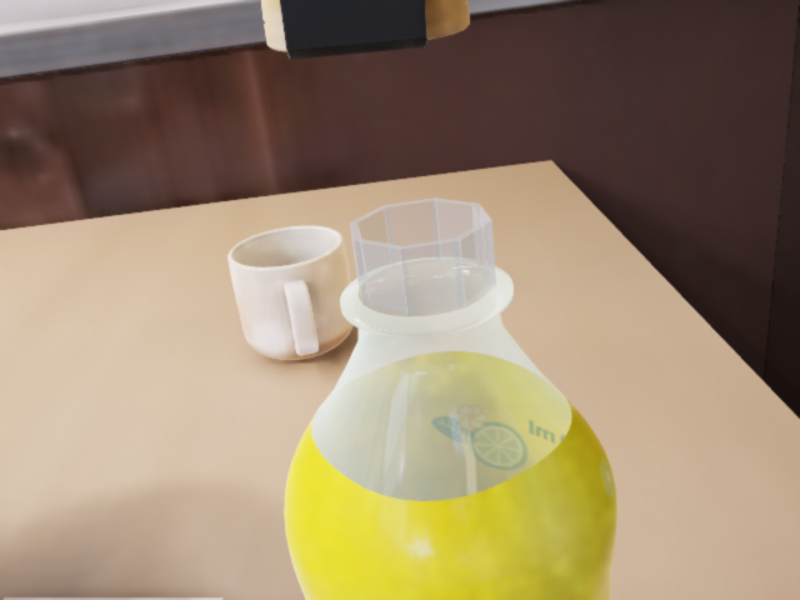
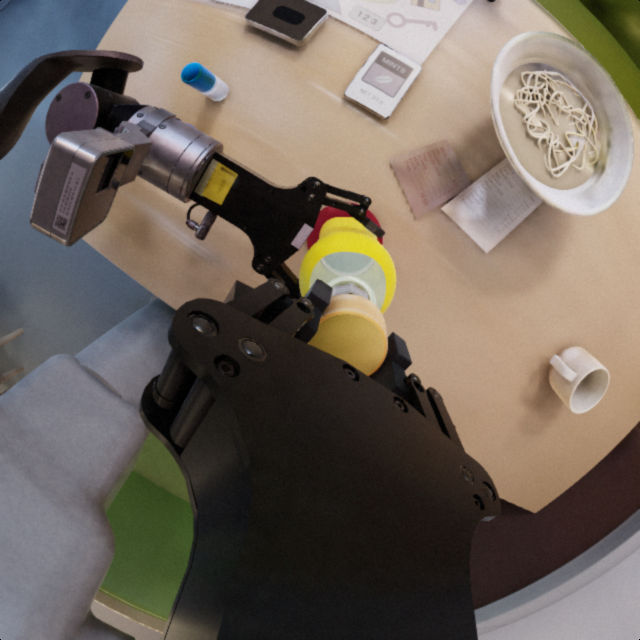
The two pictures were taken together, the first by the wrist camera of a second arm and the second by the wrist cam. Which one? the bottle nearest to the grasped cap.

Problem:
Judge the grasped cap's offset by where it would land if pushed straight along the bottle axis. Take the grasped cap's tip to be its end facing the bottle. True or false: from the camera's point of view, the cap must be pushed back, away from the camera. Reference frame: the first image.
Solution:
True

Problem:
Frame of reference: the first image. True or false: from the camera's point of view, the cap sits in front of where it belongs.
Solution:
True

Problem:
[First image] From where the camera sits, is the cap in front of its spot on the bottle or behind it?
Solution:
in front

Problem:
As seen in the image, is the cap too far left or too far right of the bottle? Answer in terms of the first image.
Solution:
Too far left

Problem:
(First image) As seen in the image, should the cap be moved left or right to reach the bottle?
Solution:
Right
